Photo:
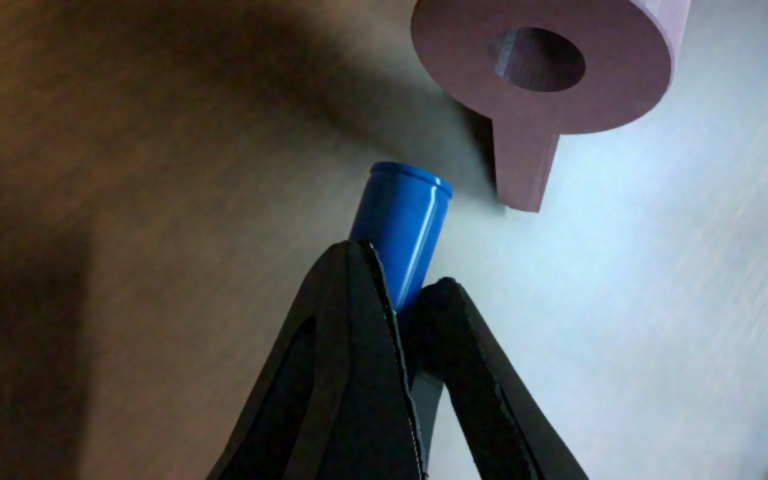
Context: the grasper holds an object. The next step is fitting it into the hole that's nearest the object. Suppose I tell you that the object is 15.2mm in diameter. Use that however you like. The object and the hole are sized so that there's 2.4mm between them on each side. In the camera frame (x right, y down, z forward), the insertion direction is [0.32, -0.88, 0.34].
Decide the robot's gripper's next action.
Tilt the object's rear end 10.3 degrees toward the viewer, pivoting on its leading end. Move the object 14.8 mm to the right and 6.2 mm away from the viewer. Then guide it straight in.

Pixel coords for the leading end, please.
(412, 178)

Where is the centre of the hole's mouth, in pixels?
(534, 61)

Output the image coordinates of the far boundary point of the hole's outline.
(523, 88)

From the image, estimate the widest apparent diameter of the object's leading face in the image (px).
86 px

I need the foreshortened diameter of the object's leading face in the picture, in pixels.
23 px

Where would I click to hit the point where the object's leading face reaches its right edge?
(453, 191)

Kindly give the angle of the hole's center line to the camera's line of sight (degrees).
53.4 degrees

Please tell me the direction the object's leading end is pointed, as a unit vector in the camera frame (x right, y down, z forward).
[0.31, -0.94, 0.17]

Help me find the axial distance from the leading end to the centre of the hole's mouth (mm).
35.7 mm

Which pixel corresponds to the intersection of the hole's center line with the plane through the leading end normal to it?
(486, 218)

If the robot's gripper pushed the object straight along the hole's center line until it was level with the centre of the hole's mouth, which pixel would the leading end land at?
(468, 20)

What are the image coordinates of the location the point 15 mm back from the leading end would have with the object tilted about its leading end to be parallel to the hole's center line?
(385, 254)
